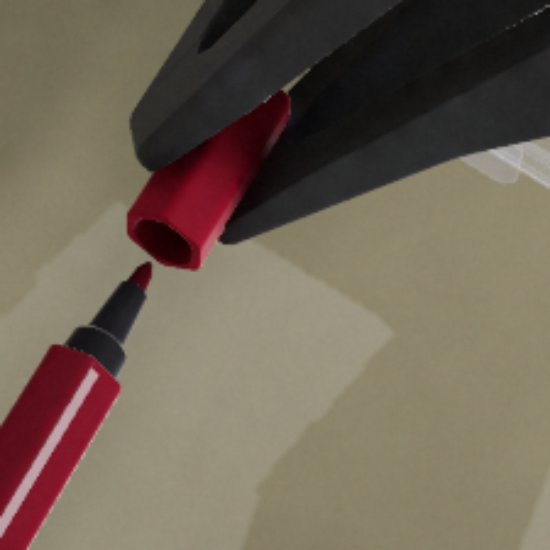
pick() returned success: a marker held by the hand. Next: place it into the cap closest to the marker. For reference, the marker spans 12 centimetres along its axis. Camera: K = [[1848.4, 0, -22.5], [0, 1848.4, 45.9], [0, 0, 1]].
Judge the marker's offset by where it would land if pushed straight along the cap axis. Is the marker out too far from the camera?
Yes
